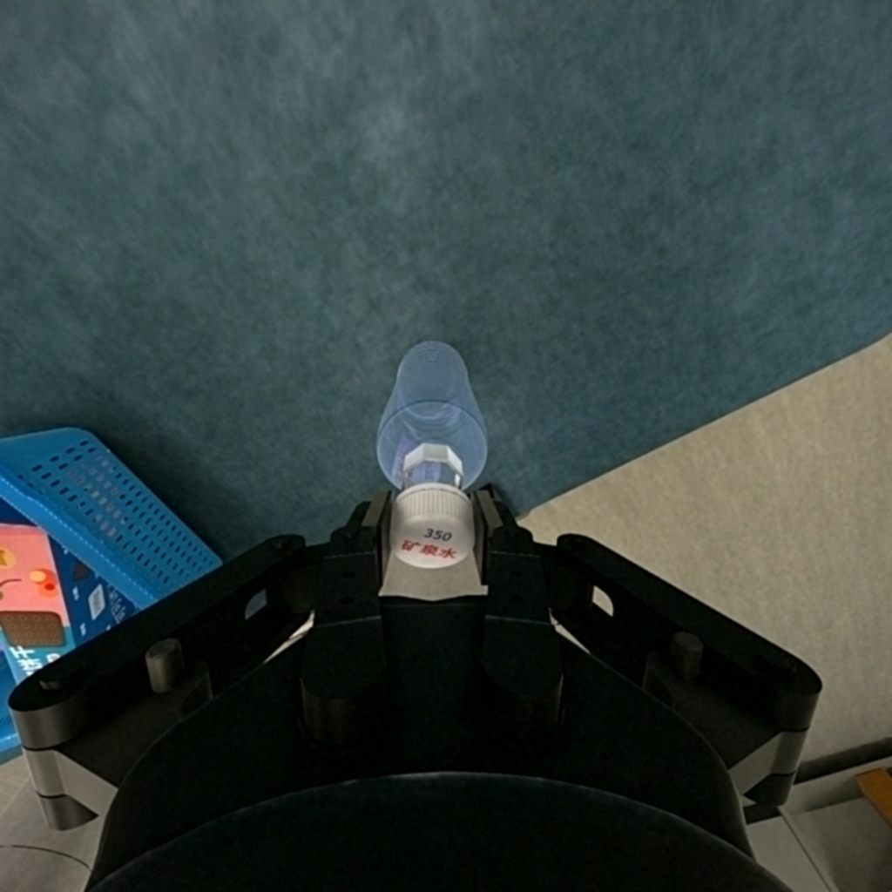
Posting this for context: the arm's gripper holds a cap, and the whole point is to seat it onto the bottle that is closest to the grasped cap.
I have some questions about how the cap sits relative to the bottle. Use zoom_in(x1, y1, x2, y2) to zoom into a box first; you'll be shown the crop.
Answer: zoom_in(380, 440, 550, 610)
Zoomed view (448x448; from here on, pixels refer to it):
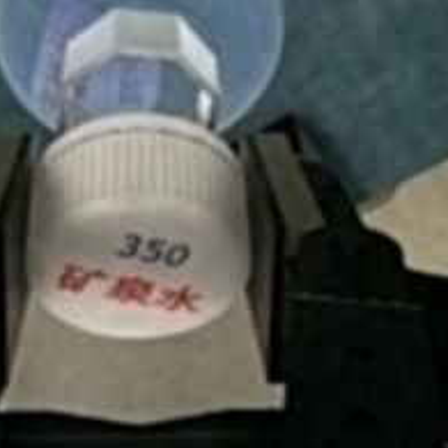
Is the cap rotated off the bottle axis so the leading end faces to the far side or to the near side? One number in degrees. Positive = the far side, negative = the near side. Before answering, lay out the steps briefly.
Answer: Leading end at (138, 187)
10 mm back along its center line: (138, 238)
If it were straight, that would be at (138, 228)
The difference has a component of 11.0 px to the far side
At about 5.34 px/mm, that's 11.0 / 5.34 = 2.1 mm
Its rear end leans asin(2.1 / 10) = 12° that way, so its leading end points to the near side
So: -12
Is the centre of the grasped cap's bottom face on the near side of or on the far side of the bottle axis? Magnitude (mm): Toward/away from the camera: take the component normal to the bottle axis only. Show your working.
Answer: Leading end at (138, 187), bottle at (138, 117)
Gap along the axis ≈ 10.0 mm
Pushed straight on, it lands at (138, 151)
Its miss has a component of 33.6 px to the far side
Scale that way ≈ 5.09 px/mm
Offset = 33.6 / 5.09 = 6.6 mm
So: 6.6 mm to the far side
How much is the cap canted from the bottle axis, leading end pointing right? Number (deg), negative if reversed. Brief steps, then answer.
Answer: Leading end at (138, 187)
10 mm back along its center line: (138, 238)
If it were straight, that would be at (138, 228)
The difference has a component of 0.3 px right
At about 6.76 px/mm, that's 0.3 / 6.76 = 0.0 mm
Its rear end leans asin(0.0 / 10) = 0° that way
So: 0
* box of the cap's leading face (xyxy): [32, 111, 243, 253]
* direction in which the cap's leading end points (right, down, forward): [-0.03, -0.62, 0.78]
